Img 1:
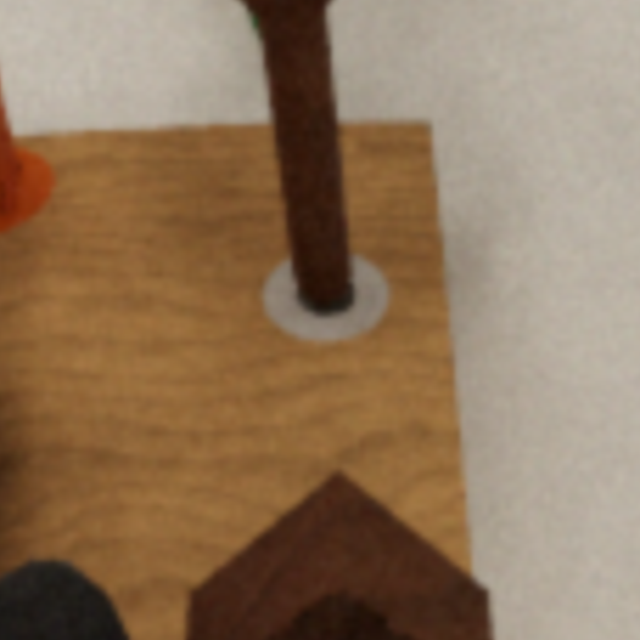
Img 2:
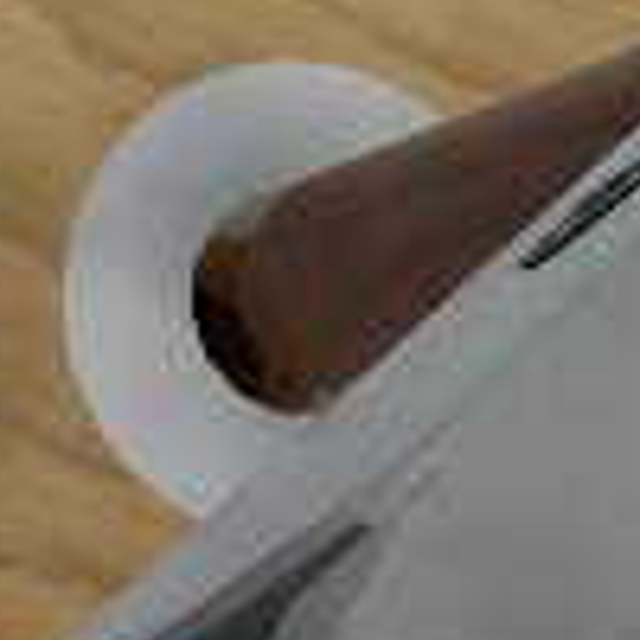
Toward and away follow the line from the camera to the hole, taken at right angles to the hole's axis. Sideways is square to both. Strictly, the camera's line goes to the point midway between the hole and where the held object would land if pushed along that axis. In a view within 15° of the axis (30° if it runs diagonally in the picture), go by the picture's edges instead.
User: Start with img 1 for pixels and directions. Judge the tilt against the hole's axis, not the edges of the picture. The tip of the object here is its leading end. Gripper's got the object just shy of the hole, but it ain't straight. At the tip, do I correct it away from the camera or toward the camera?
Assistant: Away

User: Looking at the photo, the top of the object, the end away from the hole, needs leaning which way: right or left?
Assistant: right

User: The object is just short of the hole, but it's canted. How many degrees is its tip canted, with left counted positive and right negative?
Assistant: -4°
